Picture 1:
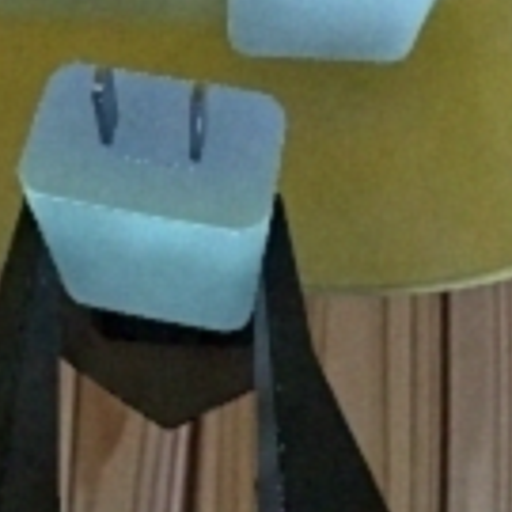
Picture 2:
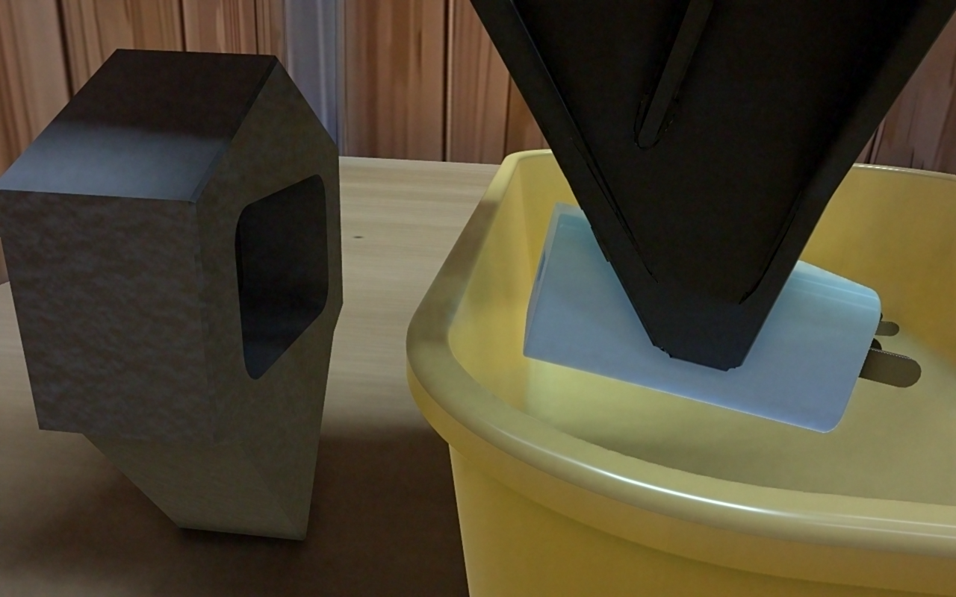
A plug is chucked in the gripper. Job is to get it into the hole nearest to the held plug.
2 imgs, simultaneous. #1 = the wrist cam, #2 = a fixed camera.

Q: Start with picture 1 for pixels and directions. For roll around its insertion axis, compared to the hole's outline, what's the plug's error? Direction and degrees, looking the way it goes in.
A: Clockwise 7°

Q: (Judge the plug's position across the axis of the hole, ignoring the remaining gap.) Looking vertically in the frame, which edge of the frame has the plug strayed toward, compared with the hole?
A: The bottom edge

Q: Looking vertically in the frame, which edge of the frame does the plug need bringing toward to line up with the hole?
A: The top edge

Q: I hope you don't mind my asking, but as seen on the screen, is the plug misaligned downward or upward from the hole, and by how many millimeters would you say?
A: Downward, 2.5 mm

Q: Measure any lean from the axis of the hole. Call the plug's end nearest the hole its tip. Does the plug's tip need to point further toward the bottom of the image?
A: No

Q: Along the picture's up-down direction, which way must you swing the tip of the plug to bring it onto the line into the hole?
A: Upward

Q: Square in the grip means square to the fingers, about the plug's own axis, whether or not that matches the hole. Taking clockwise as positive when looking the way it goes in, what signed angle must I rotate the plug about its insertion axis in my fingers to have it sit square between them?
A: -10°

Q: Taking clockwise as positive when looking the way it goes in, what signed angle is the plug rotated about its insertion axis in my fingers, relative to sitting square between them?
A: 10°

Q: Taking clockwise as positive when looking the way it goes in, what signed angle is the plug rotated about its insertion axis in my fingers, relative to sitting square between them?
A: 10°
